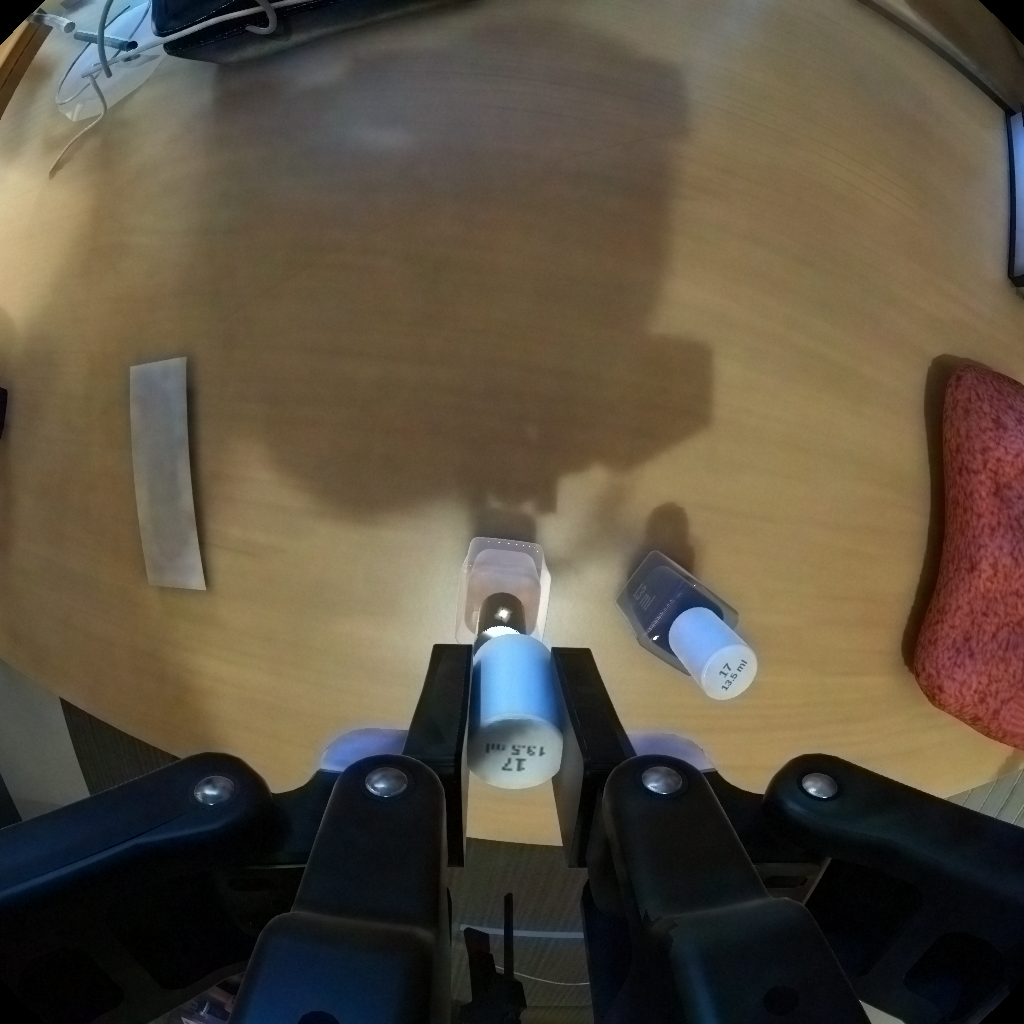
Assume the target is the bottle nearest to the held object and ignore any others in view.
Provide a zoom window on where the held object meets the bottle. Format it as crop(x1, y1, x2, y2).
crop(410, 550, 660, 800)
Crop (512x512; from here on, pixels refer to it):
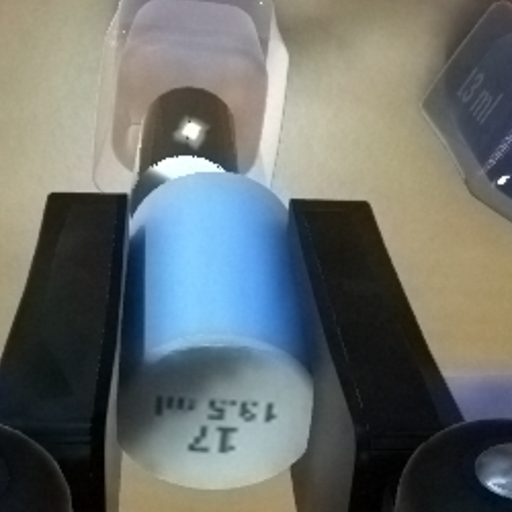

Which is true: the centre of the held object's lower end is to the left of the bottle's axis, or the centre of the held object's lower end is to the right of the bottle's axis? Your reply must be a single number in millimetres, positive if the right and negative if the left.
2.8

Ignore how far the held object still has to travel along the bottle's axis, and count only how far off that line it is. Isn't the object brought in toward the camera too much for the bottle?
Yes

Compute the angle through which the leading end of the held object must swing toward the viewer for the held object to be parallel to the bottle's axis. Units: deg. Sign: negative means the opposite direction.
-3

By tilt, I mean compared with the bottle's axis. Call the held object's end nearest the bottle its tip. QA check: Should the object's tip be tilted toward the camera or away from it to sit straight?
The tip should be tilted 3° away from the camera.

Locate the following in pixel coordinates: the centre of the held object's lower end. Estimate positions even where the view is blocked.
(211, 244)

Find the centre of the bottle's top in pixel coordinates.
(185, 208)

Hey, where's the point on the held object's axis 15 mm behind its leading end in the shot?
(213, 329)

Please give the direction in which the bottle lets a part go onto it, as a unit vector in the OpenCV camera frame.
[-0.01, -0.15, 0.99]

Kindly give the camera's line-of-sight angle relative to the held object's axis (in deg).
31 deg

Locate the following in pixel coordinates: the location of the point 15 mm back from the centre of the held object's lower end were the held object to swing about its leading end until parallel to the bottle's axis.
(213, 322)

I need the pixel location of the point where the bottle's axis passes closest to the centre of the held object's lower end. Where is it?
(183, 265)
